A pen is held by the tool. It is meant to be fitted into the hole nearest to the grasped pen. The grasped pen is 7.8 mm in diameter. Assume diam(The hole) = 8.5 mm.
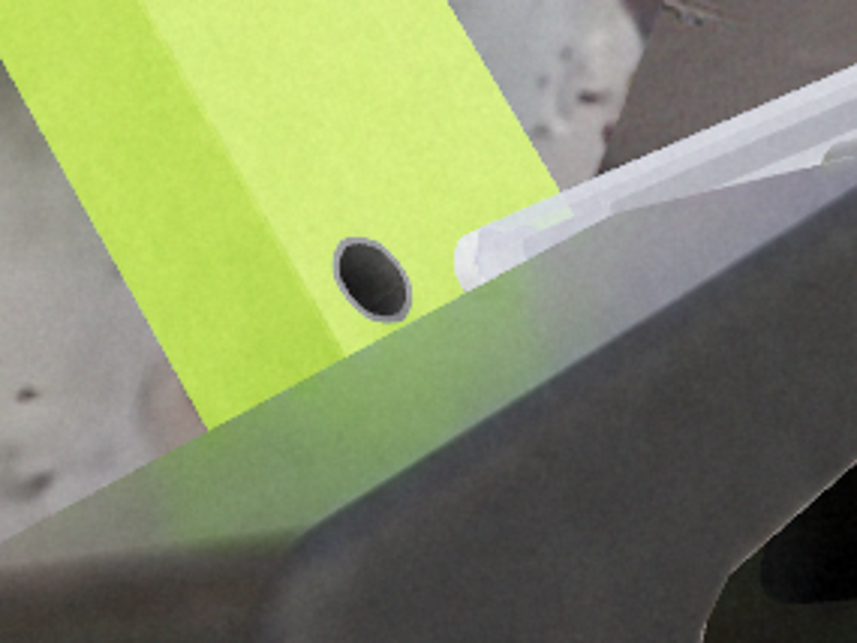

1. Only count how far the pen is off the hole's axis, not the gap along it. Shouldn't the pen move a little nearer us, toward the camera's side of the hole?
No
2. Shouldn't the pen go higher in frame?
Yes
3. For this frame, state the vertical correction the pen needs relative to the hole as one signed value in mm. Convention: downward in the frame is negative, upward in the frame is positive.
+5.7 mm
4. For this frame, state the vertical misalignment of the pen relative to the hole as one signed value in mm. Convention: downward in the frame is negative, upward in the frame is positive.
-5.7 mm
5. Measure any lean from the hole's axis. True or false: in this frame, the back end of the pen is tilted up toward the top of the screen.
False
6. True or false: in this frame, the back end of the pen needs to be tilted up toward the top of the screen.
True
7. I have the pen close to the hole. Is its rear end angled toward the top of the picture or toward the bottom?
Bottom
